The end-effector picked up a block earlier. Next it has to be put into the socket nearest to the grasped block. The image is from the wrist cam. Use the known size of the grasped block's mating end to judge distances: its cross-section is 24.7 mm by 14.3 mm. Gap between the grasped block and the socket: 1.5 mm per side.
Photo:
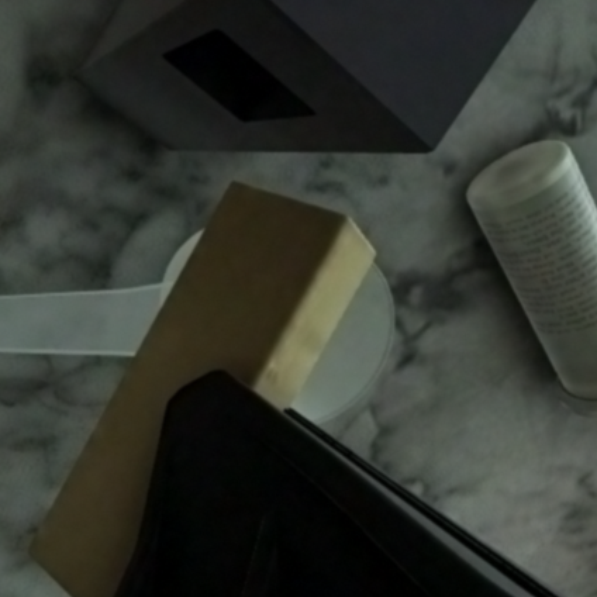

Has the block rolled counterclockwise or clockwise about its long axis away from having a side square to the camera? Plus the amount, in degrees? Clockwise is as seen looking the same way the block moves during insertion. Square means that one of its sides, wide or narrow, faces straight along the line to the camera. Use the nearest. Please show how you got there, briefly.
Across its leading end, its midline runs from (249, 197) to (365, 234)
Square to the camera, that would run from (240, 180) to (368, 249)
So it's rolled about 35° counterclockwise
Answer: Counterclockwise, 35 deg
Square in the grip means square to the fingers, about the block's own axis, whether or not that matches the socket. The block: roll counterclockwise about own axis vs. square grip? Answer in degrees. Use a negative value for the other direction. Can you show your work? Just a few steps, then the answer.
Across its leading end, its midline runs from (249, 197) to (365, 234)
Square in the fingers, that would run from (261, 208) to (353, 221)
So it's rolled about 19° clockwise
Answer: -19
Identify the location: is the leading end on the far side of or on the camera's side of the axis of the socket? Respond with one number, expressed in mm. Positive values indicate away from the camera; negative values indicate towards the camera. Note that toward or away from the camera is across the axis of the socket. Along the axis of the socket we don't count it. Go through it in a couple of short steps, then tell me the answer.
Leading end at (303, 214), socket at (232, 82)
Gap along the axis ≈ 7.2 mm
Pushed straight in, it lands at (328, 177)
Its miss has a component of 25.0 px away from the camera
Scale that way ≈ 1.7 px/mm
Offset = 25.0 / 1.7 = 14.7 mm
Answer: 14.7
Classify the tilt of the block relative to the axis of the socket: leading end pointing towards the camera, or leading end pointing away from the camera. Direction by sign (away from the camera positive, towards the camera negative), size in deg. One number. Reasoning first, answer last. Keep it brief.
If it were straight, the block would be seen about 80° from end-on
It's seen about 75° from end-on
Its back end leans 80 - 75 = 5° towards the camera, so its leading end points away from the camera
Answer: 5
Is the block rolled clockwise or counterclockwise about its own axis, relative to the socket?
Clockwise
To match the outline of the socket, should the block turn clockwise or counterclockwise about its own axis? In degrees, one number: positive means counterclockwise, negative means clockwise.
29
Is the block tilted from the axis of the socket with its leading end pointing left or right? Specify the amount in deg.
Left, 4 deg
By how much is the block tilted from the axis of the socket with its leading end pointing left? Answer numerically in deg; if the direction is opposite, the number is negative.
4
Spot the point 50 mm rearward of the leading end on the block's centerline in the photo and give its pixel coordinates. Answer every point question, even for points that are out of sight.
(161, 471)
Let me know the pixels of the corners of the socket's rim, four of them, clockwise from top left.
(160, 55), (218, 27), (319, 115), (242, 122)
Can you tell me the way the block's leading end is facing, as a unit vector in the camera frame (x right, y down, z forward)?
[0.48, -0.87, -0.04]
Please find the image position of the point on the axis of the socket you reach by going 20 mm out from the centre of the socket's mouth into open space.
(157, 201)
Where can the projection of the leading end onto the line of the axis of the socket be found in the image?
(205, 126)
